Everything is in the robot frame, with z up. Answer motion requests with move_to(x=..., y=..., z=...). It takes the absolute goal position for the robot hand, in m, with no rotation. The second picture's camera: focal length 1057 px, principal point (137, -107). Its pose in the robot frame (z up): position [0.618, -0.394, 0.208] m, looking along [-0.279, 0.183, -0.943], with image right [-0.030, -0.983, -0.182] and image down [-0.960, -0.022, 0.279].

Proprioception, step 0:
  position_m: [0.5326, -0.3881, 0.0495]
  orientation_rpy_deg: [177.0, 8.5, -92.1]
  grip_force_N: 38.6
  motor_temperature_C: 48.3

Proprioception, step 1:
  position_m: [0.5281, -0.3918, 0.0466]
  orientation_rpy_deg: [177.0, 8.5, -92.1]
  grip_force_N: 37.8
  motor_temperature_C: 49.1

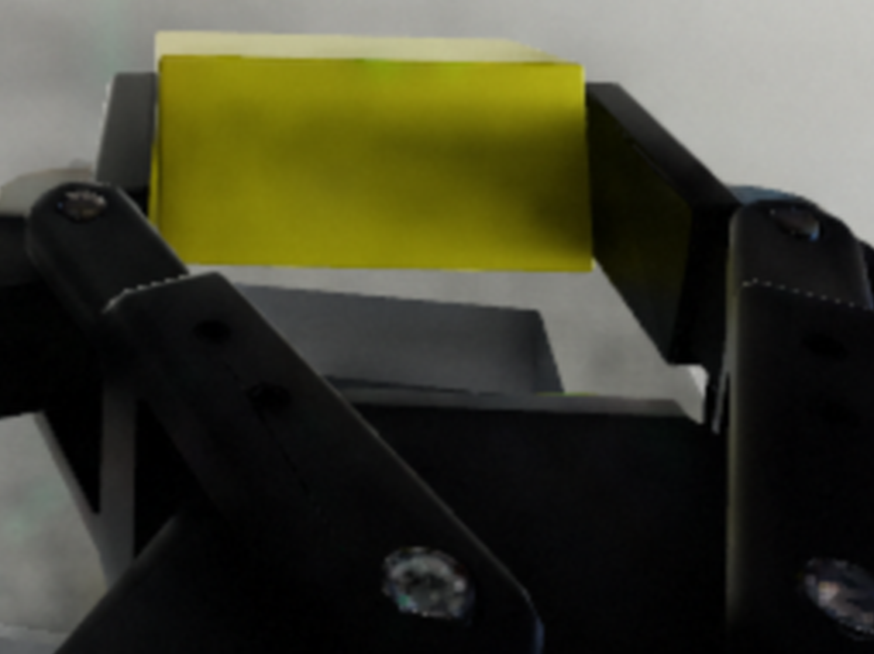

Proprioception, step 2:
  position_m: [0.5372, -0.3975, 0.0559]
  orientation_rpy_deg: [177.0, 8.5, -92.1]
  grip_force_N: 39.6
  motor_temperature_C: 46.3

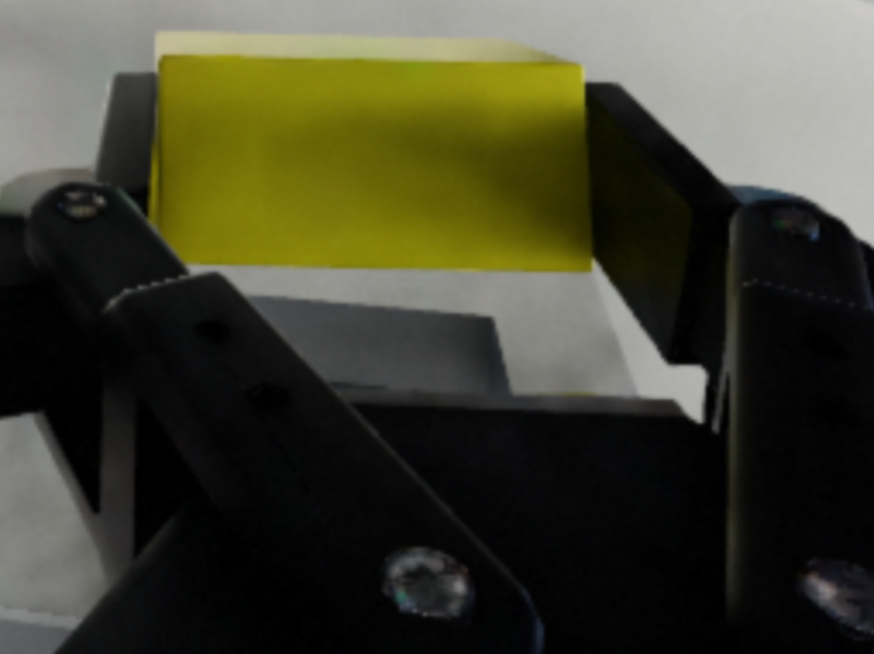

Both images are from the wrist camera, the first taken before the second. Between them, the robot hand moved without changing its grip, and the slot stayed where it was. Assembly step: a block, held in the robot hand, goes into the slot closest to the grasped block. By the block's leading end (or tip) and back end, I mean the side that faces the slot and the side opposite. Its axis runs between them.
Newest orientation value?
[177.0, 8.5, -92.1]

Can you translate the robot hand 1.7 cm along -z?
move_to(x=0.5372, y=-0.3975, z=0.0389)

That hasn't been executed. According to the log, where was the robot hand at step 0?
[0.5326, -0.3881, 0.0495]
